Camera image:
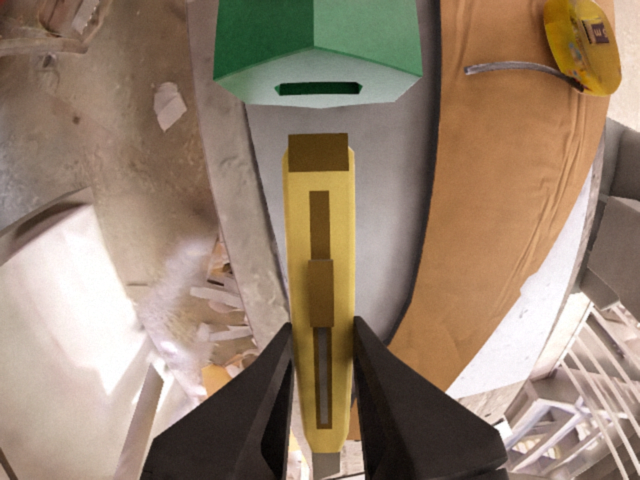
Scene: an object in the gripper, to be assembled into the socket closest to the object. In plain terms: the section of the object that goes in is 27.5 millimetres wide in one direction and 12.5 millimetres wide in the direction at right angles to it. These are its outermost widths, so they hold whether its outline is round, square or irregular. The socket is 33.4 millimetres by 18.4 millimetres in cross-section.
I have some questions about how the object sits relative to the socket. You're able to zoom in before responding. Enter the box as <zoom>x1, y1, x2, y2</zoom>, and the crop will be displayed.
<zoom>160, 20, 510, 370</zoom>
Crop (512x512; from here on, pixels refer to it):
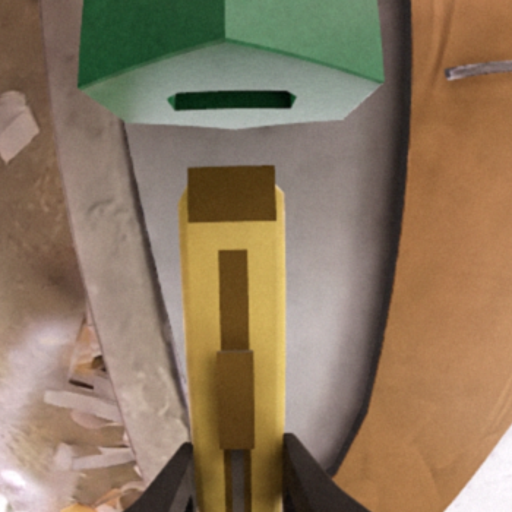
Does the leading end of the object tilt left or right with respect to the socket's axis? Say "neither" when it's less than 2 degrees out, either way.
neither
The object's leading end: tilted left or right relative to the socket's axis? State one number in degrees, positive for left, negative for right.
1
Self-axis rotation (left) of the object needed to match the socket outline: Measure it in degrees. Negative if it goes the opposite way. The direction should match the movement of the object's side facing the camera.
1
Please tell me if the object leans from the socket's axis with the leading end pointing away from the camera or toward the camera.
Away
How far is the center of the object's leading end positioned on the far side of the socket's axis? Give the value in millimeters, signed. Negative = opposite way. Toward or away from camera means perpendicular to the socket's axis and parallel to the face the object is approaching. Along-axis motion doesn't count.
1.6
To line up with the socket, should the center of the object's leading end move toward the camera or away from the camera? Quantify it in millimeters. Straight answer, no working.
Toward, 1.6 mm
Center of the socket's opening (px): [231, 100]
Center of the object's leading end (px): [231, 172]
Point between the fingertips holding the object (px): [238, 453]
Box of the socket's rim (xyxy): [167, 90, 296, 110]
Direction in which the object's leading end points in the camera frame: [-0.02, -1.00, -0.08]
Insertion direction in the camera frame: [-0.01, -0.97, -0.26]
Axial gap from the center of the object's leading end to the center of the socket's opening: 19.9 mm
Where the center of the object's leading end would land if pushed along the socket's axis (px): [230, 101]
